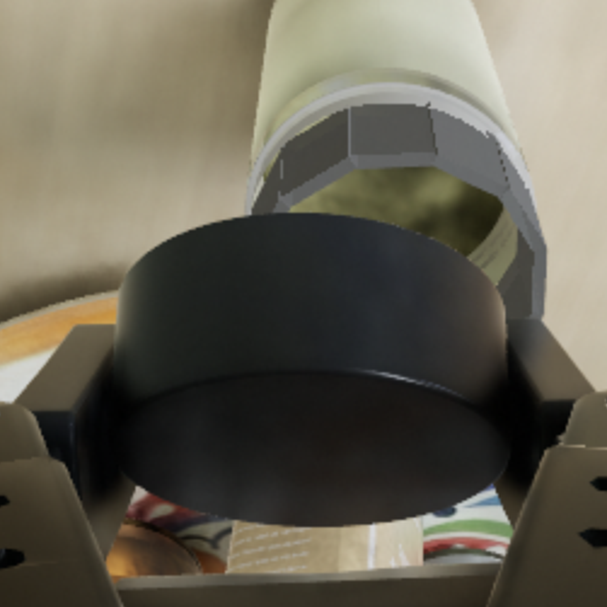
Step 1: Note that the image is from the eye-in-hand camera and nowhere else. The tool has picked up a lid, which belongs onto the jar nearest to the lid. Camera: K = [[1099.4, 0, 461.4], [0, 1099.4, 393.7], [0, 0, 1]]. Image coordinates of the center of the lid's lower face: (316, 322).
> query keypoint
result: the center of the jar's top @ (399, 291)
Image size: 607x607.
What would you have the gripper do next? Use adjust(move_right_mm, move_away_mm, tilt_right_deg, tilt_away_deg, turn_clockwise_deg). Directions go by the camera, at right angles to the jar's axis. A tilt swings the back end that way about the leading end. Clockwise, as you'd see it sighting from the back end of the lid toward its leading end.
adjust(11.6, 5.1, 2, -27, 0)
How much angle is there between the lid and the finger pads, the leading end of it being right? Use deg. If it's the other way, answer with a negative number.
2
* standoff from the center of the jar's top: 15 mm
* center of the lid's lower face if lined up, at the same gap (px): (405, 351)
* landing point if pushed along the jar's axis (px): (317, 263)
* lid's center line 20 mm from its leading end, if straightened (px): (315, 417)
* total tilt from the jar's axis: 27°
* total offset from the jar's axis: 13 mm
